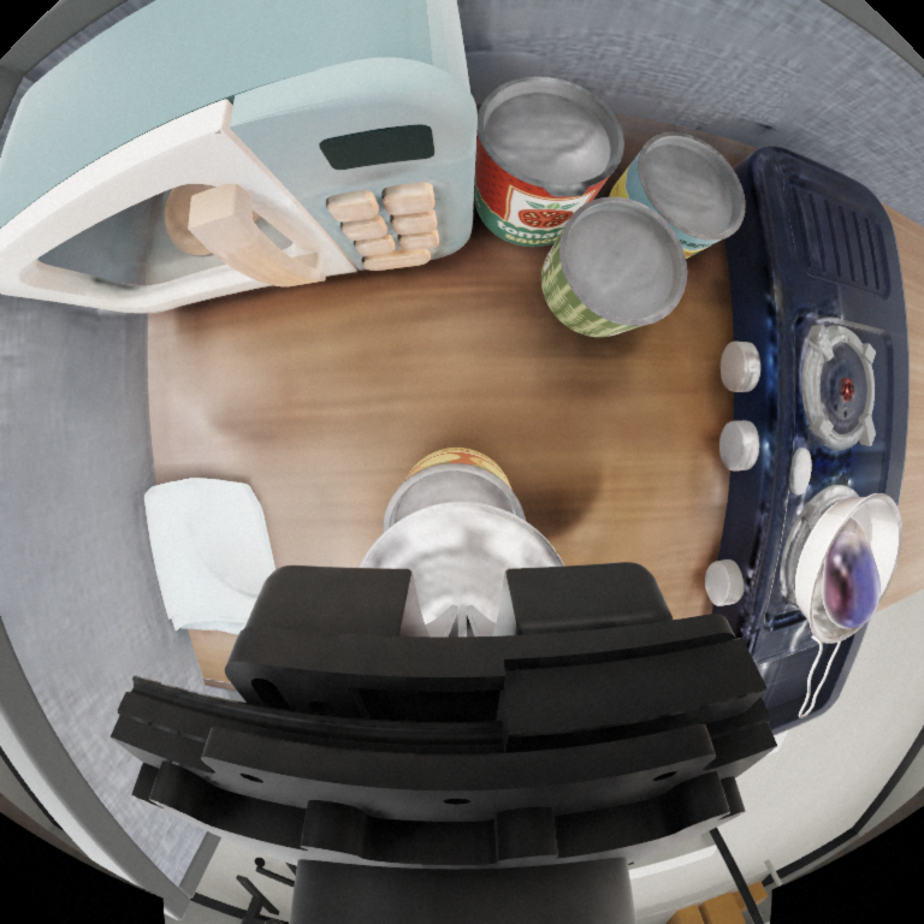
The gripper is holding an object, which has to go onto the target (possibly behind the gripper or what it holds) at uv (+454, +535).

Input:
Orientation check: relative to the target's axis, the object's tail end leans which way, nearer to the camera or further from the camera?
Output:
Nearer
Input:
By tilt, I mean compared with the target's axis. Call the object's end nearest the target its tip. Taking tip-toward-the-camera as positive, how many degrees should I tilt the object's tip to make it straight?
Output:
14 degrees
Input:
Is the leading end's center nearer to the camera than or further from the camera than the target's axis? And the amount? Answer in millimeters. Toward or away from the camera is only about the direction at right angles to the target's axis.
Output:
28.1 mm further
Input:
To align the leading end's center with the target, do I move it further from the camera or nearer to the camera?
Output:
Nearer
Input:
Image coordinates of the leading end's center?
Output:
[463, 614]
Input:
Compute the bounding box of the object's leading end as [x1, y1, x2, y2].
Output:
[351, 501, 572, 711]
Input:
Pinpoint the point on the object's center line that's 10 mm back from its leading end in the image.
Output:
[463, 621]
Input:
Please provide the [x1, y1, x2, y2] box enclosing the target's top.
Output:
[381, 463, 526, 599]
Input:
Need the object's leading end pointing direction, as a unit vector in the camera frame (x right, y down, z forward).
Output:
[-0.01, 0.07, 1.00]
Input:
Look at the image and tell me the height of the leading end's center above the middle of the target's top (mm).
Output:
21.9
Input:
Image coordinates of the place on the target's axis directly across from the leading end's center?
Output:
[452, 553]
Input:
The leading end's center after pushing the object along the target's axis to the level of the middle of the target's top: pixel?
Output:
[463, 591]
